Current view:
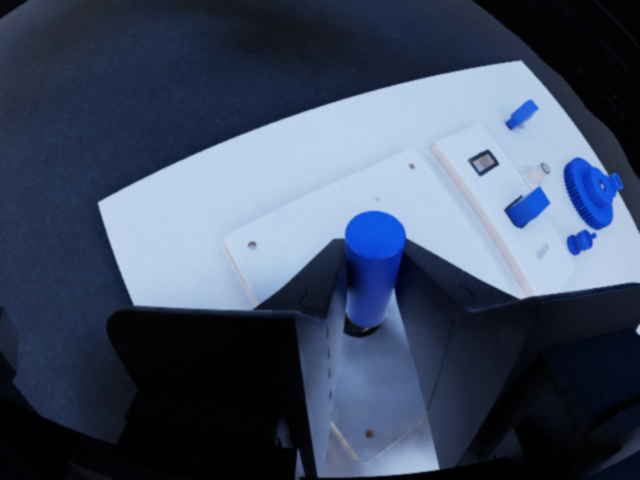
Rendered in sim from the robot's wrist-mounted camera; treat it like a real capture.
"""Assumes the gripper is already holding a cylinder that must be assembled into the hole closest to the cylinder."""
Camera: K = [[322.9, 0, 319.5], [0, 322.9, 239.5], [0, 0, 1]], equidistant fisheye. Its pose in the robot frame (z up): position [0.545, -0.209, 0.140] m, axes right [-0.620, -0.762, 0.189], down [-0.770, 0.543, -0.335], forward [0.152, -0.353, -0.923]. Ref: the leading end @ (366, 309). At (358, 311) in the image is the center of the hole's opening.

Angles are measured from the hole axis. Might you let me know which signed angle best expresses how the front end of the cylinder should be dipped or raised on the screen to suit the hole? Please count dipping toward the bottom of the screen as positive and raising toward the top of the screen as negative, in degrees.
-21°

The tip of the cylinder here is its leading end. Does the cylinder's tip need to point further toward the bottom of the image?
No

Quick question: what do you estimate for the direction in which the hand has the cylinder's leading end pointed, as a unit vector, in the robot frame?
[-0.38, -0.02, -0.93]

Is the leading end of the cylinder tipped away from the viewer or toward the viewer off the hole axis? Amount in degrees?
Away, 8°

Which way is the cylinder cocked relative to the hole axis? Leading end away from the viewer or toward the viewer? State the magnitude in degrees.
Away, 8°

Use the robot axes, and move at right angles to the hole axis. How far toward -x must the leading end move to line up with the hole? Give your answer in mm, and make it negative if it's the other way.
-1.2

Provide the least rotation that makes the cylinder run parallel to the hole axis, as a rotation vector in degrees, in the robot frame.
[1, -22, 0]

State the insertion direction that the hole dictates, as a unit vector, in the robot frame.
[0.00, 0.00, -1.00]

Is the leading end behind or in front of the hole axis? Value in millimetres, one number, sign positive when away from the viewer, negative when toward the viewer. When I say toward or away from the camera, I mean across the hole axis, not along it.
1.6

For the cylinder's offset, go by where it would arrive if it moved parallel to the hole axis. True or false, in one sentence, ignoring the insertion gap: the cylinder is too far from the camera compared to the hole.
True, it is too far from the camera.

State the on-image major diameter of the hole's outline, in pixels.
42 px

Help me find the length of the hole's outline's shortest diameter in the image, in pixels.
40 px

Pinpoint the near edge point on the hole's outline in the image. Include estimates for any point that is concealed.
(339, 318)

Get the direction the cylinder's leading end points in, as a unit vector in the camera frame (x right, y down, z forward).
[0.08, 0.59, 0.80]

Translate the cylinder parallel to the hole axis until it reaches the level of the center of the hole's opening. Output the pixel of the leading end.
(362, 311)
